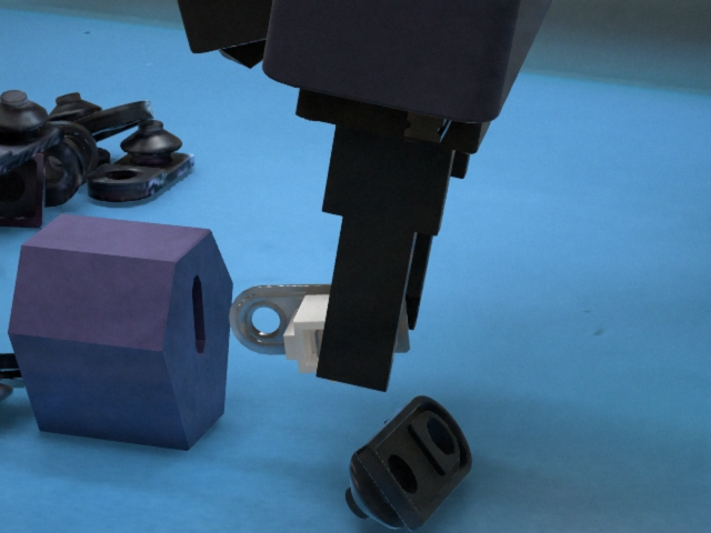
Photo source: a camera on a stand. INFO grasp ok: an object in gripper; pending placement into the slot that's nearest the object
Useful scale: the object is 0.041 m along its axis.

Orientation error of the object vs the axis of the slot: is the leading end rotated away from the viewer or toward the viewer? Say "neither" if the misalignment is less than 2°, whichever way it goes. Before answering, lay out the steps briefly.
If it were straight, the object would be seen about 67° from end-on
It's seen about 76° from end-on
Its tail end leans 76 - 67 = 9° away from the viewer, so its leading end points toward the viewer
Final answer: toward
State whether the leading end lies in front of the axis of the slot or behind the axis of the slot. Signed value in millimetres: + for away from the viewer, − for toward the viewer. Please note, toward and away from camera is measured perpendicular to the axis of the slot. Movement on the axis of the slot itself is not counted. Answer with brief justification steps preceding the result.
Leading end at [229, 320], slot at [198, 316]
Gap along the axis ≈ 7.8 mm
Pushed straight in, it lands at [198, 317]
Its miss has a component of 0.1 px away from the viewer
Scale that way ≈ 1.75 px/mm
Offset = 0.1 / 1.75 = 0.1 mm
Final answer: +0.1
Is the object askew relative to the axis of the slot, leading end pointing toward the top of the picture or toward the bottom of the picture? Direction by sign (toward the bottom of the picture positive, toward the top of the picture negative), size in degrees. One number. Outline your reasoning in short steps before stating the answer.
Leading end at [229, 320]
30 mm back along its center line: [359, 318]
If it were straight, that would be at [352, 335]
The difference has a component of 17.5 px toward the top of the picture
At about 4.46 px/mm, that's 17.5 / 4.46 = 3.9 mm
Its tail end leans asin(3.9 / 30) = 7° that way, so its leading end points toward the bottom of the picture
Final answer: +7
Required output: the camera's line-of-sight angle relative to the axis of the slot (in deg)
66°
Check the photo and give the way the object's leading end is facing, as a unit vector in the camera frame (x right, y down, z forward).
[-0.98, 0.02, 0.20]
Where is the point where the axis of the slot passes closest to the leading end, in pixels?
[229, 319]
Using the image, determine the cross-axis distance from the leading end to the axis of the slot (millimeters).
0.3 mm
